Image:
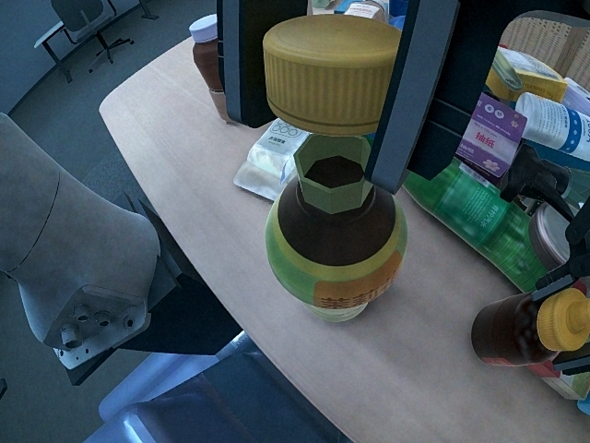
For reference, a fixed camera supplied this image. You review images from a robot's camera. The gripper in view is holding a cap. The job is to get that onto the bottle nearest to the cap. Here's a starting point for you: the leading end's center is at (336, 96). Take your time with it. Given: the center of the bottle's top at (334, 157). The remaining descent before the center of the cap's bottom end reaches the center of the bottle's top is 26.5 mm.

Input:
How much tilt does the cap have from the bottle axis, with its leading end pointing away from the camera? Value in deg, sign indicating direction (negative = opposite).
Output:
-6

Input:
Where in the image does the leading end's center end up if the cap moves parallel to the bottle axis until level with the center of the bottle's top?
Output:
(339, 164)

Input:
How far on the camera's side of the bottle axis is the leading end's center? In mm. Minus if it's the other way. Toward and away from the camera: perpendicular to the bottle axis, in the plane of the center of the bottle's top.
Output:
3

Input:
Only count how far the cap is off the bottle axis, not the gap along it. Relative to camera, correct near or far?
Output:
Far

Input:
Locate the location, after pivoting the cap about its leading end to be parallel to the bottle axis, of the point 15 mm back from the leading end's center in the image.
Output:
(333, 39)

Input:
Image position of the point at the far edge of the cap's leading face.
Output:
(333, 66)

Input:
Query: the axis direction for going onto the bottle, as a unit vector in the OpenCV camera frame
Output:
[0.14, 0.44, 0.89]

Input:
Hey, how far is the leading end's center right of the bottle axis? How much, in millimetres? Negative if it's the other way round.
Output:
1

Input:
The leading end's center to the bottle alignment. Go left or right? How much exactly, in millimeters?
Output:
Left, 1 mm
